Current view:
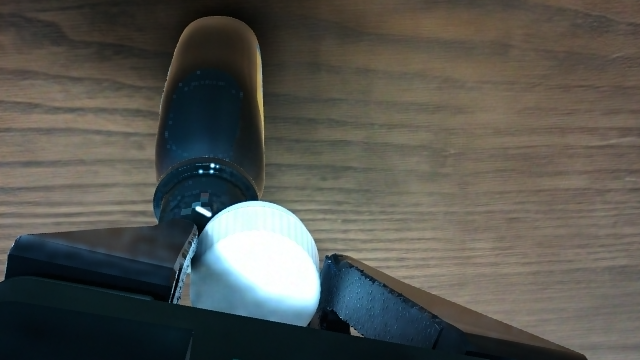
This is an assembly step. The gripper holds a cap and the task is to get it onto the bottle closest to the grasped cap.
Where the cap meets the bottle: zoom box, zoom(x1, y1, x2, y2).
zoom(50, 0, 410, 360)
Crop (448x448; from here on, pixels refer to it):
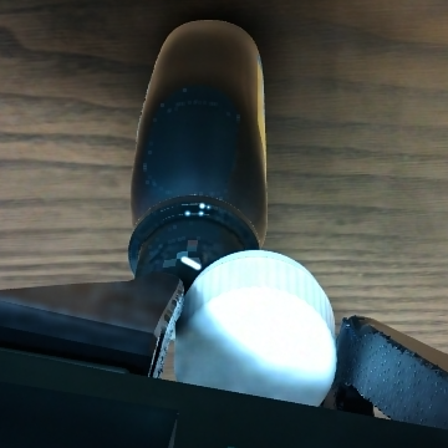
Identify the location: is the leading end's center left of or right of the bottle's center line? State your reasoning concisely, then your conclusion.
Leading end at (255,316), bottle at (190,299)
Gap along the axis ≈ 7.9 mm
Pushed straight on, it lands at (255,292)
Its miss has a component of 65.0 px right
Scale that way ≈ 4.83 px/mm
Offset = 65.0 / 4.83 = 13.5 mm
Final answer: Right
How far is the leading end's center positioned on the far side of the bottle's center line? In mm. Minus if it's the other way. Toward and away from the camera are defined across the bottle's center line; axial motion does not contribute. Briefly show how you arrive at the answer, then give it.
Leading end at (255,316), bottle at (190,299)
Gap along the axis ≈ 7.9 mm
Pushed straight on, it lands at (255,292)
Its miss has a component of 9.5 px closer to the camera
Scale that way ≈ 3.82 px/mm
Offset = 9.5 / 3.82 = 2.5 mm
Final answer: -2.5
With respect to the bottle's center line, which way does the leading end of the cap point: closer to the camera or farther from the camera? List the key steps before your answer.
Leading end at (255,316)
20 mm back along its center line: (255,363)
If it were straight, that would be at (255,385)
The difference has a component of 20.2 px closer to the camera
At about 4.16 px/mm, that's 20.2 / 4.16 = 4.9 mm
Its tail end leans asin(4.9 / 20) = 14° that way, so its leading end points farther from the camera
Final answer: Farther
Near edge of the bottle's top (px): (191,251)
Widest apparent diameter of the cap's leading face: 144 px
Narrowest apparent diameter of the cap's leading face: 131 px
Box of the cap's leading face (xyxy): [182, 249, 327, 380]
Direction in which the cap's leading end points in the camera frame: [-0.09, -0.32, 0.94]
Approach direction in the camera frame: [-0.08, -0.54, 0.84]
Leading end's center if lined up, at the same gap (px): (187,323)
